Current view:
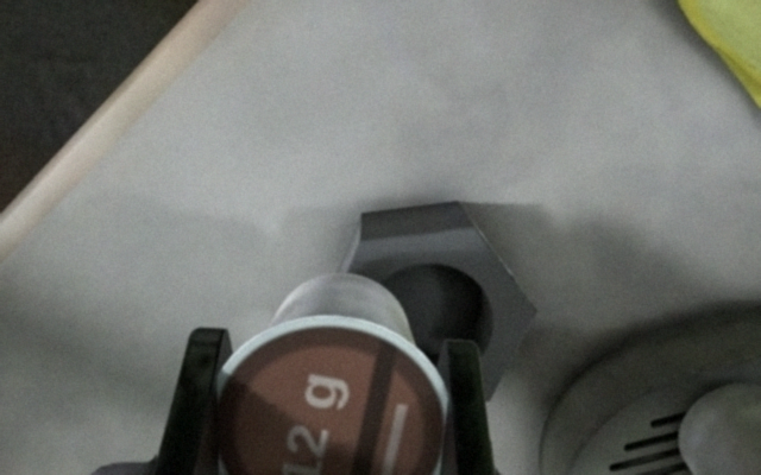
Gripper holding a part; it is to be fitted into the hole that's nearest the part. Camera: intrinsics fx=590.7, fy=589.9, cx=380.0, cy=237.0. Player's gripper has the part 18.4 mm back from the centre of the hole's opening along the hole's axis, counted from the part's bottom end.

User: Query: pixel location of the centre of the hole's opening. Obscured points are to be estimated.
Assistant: (427, 325)
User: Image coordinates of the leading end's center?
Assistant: (341, 335)
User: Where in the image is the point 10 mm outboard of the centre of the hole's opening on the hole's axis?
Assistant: (431, 340)
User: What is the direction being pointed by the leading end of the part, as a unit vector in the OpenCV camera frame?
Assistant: [-0.01, -0.25, 0.97]
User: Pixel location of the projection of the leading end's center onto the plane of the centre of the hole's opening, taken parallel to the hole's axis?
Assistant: (344, 308)
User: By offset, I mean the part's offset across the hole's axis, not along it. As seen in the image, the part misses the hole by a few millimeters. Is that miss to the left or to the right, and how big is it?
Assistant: To the left, 24.5 mm
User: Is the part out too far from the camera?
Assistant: No
